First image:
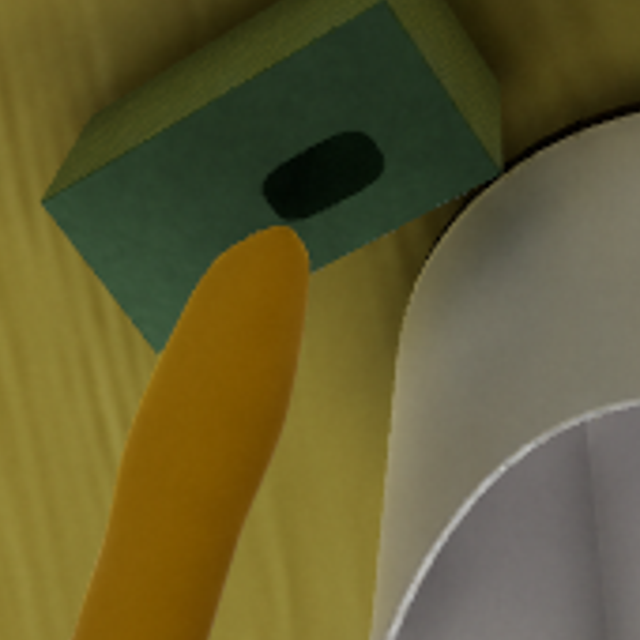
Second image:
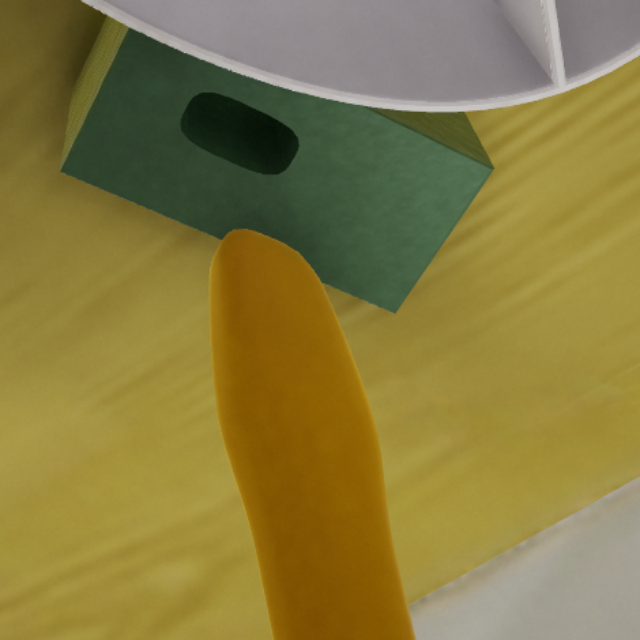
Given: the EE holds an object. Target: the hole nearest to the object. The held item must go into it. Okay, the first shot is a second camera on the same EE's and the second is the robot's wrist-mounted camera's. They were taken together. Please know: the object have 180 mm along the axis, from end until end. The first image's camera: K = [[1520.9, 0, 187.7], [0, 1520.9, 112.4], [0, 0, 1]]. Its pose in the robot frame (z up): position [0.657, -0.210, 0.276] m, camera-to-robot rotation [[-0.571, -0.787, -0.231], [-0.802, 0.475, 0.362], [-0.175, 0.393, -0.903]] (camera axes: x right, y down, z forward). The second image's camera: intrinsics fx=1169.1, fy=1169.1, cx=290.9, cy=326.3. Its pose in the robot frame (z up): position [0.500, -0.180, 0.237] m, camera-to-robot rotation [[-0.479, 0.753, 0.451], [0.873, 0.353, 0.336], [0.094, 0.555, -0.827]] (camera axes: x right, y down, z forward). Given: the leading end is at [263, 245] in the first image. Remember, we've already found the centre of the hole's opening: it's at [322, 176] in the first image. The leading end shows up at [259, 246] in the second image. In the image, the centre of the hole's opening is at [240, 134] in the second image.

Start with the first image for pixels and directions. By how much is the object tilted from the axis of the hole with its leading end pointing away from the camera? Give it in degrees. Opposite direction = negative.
-2
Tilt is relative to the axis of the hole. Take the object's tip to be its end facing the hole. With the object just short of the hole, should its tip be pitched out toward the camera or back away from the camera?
Back away from the camera
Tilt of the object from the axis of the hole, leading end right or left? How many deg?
Right, 1°
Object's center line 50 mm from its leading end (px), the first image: [201, 443]
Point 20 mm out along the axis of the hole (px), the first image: [310, 230]
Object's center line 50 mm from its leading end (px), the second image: [301, 439]
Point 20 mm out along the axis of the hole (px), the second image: [247, 184]
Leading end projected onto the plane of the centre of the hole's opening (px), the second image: [248, 166]
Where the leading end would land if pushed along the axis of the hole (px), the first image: [285, 164]
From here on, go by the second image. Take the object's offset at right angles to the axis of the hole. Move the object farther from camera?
No
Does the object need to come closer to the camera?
Yes.
